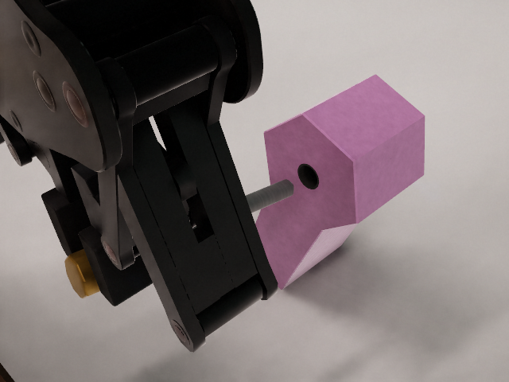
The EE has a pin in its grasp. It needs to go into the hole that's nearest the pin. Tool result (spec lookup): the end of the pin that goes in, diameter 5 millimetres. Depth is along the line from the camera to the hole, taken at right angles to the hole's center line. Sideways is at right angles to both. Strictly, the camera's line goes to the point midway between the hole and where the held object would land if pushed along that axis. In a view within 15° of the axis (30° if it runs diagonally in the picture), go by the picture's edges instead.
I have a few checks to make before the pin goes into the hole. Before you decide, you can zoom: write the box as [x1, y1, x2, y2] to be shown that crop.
[240, 140, 340, 240]
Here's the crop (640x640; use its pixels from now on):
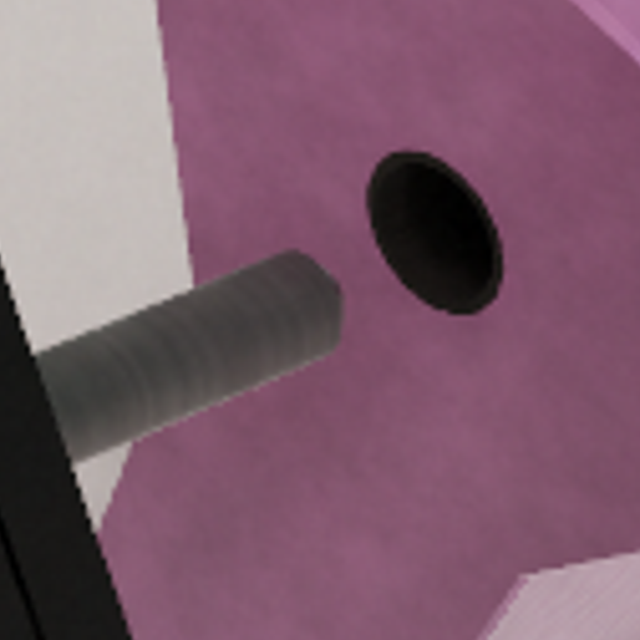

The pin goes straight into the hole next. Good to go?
No. Swing the pin's rear end 7° toward the bottom of the picture, pivoting on its leading end. Move the pin 1.7 mm to the far side. Then push it straight in.

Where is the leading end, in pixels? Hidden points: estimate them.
[327, 294]

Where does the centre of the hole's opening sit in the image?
[434, 233]

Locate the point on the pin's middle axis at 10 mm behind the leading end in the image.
[153, 367]

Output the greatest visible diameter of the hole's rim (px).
154

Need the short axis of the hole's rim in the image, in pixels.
96

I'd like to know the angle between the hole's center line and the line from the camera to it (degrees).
51

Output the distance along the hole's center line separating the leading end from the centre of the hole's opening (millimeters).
8.3

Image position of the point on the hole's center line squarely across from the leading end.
[309, 310]

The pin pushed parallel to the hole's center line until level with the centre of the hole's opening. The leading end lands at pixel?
[452, 216]

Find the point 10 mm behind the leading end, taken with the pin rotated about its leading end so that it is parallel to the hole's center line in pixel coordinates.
[166, 394]
